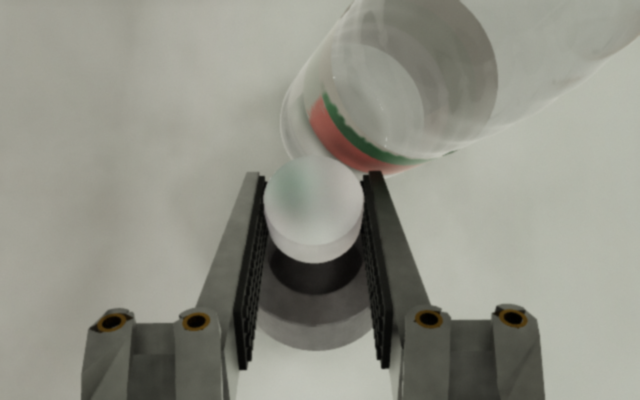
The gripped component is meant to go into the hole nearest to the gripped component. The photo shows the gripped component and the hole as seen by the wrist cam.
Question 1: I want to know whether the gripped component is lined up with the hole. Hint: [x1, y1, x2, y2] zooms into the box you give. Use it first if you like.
[220, 190, 400, 370]
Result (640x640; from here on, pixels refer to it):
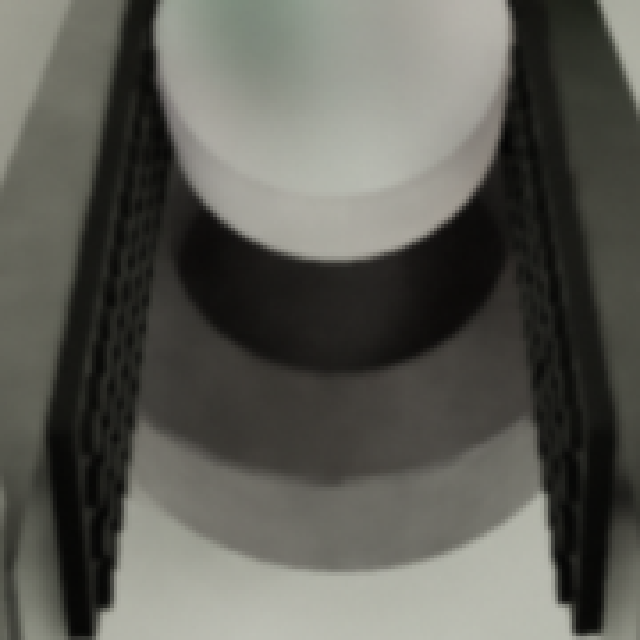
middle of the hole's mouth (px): [340, 217]
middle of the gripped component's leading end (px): [335, 108]
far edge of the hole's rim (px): [333, 77]
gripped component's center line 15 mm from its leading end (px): [333, 46]
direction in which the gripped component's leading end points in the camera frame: [0.00, 0.42, 0.91]
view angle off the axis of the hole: 31 deg
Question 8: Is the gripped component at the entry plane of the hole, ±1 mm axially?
no
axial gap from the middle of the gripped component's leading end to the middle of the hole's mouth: 1.79 cm
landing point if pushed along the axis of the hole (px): [339, 202]
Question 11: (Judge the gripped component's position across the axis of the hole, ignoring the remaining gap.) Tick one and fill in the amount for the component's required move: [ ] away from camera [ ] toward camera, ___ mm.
Toward camera, 1.9 mm
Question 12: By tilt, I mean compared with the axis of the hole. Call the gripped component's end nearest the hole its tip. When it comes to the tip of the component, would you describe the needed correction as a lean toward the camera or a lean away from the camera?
Toward
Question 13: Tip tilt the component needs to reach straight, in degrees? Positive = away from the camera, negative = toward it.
-12°
